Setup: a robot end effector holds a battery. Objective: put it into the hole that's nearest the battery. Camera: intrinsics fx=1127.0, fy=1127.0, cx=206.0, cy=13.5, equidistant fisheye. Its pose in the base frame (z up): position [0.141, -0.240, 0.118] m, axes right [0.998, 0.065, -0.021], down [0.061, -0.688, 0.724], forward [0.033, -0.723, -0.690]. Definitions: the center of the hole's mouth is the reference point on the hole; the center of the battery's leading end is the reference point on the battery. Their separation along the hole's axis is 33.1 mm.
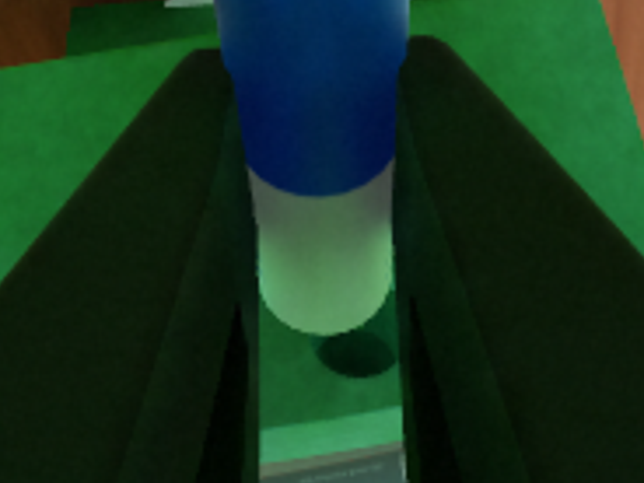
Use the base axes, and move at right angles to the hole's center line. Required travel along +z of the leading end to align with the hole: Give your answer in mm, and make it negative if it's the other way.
-3

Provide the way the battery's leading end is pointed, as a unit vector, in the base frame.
[0.17, -0.98, -0.09]

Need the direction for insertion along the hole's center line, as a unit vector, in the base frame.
[0.16, -0.95, -0.27]

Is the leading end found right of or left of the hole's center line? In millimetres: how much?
4 mm left

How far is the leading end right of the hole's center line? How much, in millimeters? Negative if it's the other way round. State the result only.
-4

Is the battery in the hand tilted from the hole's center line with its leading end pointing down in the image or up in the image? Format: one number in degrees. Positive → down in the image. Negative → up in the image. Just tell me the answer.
10

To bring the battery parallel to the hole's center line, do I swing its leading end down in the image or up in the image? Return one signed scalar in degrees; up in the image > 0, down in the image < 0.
10

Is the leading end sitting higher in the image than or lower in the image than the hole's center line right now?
lower

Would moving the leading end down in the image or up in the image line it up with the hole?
up

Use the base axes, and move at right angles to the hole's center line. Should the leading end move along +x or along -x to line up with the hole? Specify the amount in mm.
4 mm +x
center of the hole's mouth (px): (359, 327)
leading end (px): (324, 276)
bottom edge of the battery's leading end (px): (326, 337)
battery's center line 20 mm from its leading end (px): (319, 142)
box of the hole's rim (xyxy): [307, 277, 411, 378]
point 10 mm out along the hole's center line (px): (362, 306)
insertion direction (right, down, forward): [0.10, 0.47, 0.88]
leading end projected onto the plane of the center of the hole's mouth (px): (325, 353)
